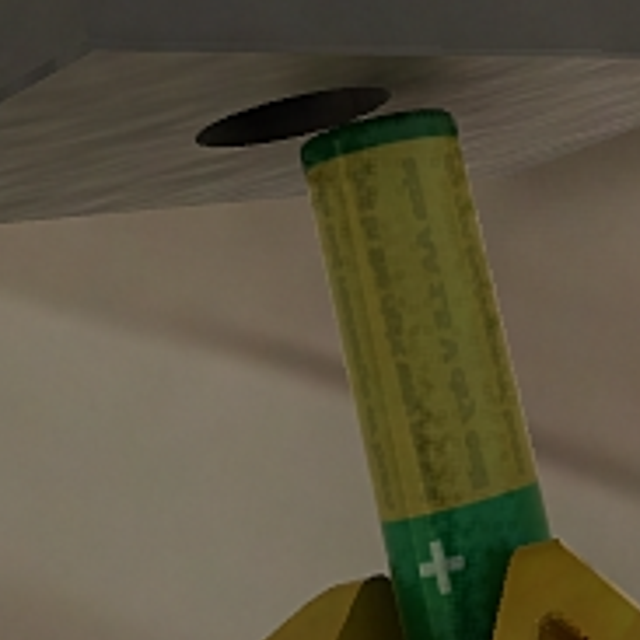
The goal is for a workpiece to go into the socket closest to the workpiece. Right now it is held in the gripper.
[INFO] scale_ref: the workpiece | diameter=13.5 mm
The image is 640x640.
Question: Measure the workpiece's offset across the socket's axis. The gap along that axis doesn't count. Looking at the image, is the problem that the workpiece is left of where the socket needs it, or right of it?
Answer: It's right of it.
